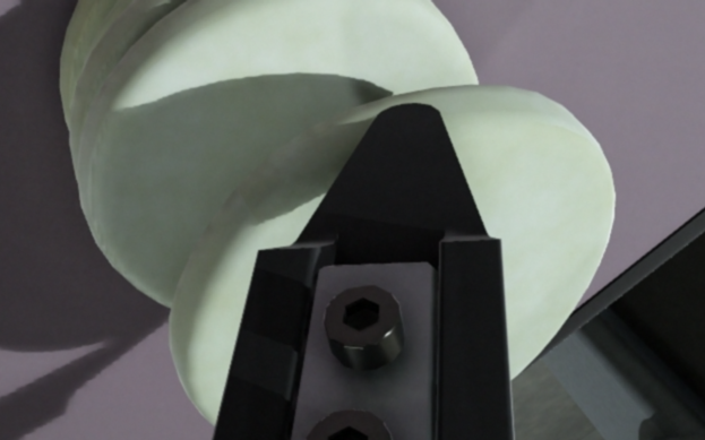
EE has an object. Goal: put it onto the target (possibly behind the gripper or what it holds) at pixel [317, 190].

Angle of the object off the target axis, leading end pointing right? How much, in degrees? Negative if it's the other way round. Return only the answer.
-1

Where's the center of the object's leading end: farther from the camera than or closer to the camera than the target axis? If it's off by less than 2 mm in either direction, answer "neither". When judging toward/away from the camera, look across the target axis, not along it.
Farther

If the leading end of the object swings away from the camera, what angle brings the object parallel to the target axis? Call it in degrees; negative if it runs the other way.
0
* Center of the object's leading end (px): [401, 280]
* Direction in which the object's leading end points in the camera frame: [-0.43, -0.66, 0.62]
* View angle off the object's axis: 52°
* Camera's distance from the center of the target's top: 12.6 cm
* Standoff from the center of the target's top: 22.2 mm
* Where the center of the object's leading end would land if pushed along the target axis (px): [355, 201]
